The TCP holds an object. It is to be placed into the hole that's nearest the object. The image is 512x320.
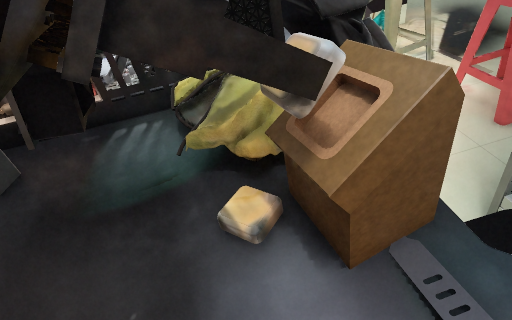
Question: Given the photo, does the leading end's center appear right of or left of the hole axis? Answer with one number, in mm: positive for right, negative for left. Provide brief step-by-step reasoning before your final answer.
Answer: Leading end at x=307, y=80, hole at x=333, y=108
Gap along the axis ≈ 21.8 mm
Pushed straight in, it lands at x=331, y=107
Its miss has a component of 0.4 px left
Scale that way ≈ 2.06 px/mm
Offset = 0.4 / 2.06 = 0.2 mm
=> -0.2
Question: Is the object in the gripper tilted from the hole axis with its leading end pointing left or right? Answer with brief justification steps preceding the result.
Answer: Leading end at x=307, y=80
10 mm back along its center line: x=292, y=68
If it were straight, that would be at x=294, y=66
The difference has a component of 3.3 px left
At about 2.31 px/mm, that's 3.3 / 2.31 = 1.4 mm
Its rear end leans asin(1.4 / 10) = 8° that way, so its leading end points right
=> Right
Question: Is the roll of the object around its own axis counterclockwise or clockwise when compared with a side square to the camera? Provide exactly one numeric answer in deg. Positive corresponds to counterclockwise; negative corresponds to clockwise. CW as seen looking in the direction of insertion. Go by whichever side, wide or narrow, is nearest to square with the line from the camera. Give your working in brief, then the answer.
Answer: Across its leading end, its midline runs from x=286, y=110 to x=329, y=48
Square to the camera, that would run from x=285, y=109 to x=331, y=49
So it's rolled about 6° counterclockwise
=> +6
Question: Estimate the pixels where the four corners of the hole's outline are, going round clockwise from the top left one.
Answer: x=337, y=70, x=385, y=90, x=327, y=152, x=291, y=123
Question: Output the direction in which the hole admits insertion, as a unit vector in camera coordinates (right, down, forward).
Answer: [0.65, 0.49, 0.58]
